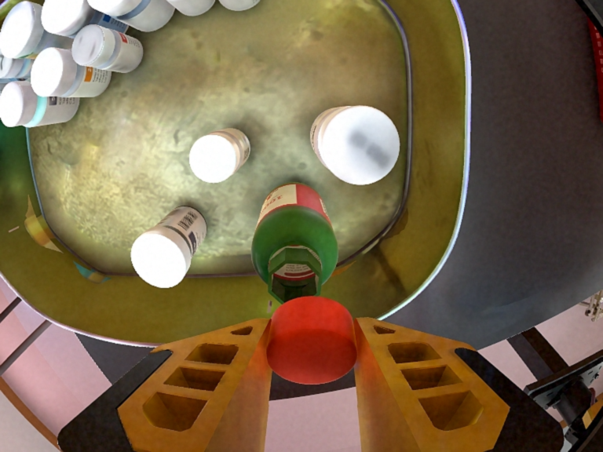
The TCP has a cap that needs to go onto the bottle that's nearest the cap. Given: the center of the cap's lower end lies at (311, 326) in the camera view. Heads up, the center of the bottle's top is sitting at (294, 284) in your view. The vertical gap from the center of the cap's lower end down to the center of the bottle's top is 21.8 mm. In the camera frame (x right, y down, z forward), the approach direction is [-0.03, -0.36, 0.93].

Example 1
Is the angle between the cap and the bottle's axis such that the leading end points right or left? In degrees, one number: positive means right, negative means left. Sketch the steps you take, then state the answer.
Leading end at (311, 326)
10 mm back along its center line: (311, 349)
If it were straight, that would be at (313, 347)
The difference has a component of 2.1 px left
At about 3.3 px/mm, that's 2.1 / 3.3 = 0.6 mm
Its rear end leans asin(0.6 / 10) = 3° that way, so its leading end points right
Answer: 3

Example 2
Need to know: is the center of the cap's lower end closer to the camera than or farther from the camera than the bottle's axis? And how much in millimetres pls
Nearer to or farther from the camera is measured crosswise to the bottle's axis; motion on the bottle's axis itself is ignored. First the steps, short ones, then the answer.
Leading end at (311, 326), bottle at (294, 284)
Gap along the axis ≈ 21.8 mm
Pushed straight on, it lands at (308, 290)
Its miss has a component of 6.9 px farther from the camera
Scale that way ≈ 2.15 px/mm
Offset = 6.9 / 2.15 = 3.2 mm
Answer: 3.2 mm farther

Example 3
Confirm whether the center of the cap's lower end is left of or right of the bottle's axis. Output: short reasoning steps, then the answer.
Leading end at (311, 326), bottle at (294, 284)
Gap along the axis ≈ 21.8 mm
Pushed straight on, it lands at (308, 290)
Its miss has a component of 13.4 px right
Scale that way ≈ 2.58 px/mm
Offset = 13.4 / 2.58 = 5.2 mm
Answer: Right

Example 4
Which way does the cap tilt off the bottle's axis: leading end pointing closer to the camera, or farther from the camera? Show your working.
Leading end at (311, 326)
10 mm back along its center line: (311, 349)
If it were straight, that would be at (313, 347)
The difference has a component of 2.0 px farther from the camera
At about 2.28 px/mm, that's 2.0 / 2.28 = 0.9 mm
Its rear end leans asin(0.9 / 10) = 5° that way, so its leading end points closer to the camera
Answer: Closer
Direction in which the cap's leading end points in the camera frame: [0.03, -0.44, 0.90]
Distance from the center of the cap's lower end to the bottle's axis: 6.1 mm
